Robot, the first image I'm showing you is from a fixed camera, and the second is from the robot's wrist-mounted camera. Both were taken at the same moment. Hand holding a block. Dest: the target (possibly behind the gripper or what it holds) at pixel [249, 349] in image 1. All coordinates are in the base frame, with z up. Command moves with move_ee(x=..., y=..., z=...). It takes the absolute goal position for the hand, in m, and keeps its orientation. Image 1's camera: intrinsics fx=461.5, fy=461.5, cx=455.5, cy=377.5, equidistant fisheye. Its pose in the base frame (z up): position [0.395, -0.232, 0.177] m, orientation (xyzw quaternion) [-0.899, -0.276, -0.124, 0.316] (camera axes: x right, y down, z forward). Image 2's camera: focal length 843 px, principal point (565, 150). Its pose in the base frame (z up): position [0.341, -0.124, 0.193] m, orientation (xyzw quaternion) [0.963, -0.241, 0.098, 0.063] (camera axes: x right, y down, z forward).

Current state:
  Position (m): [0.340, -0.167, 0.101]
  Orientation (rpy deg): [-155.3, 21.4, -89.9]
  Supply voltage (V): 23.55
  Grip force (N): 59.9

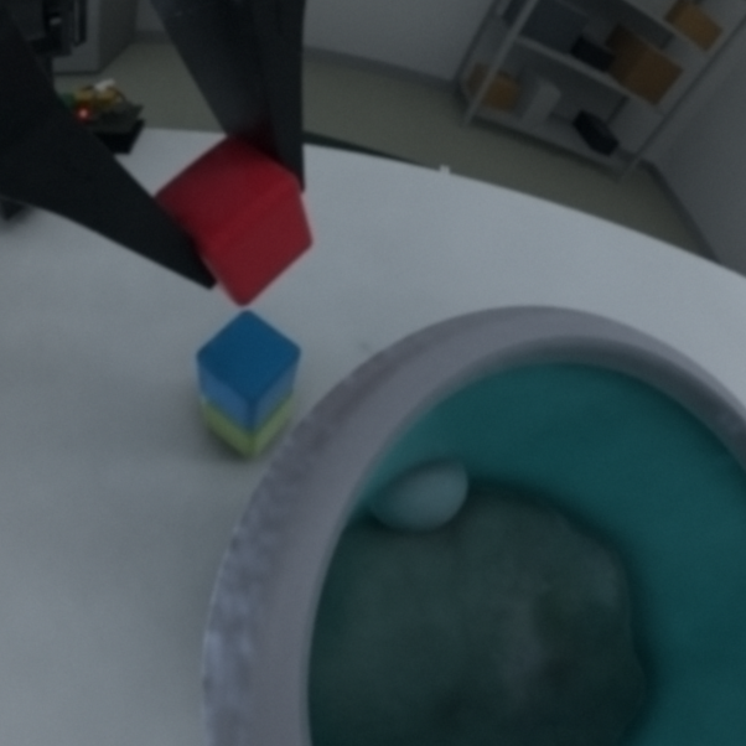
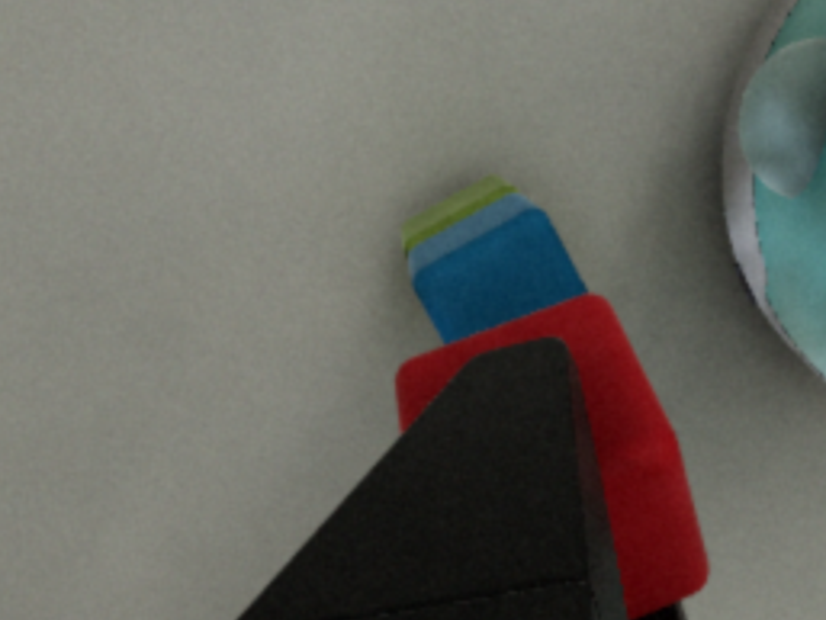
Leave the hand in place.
move_ee(x=0.340, y=-0.167, z=0.101)
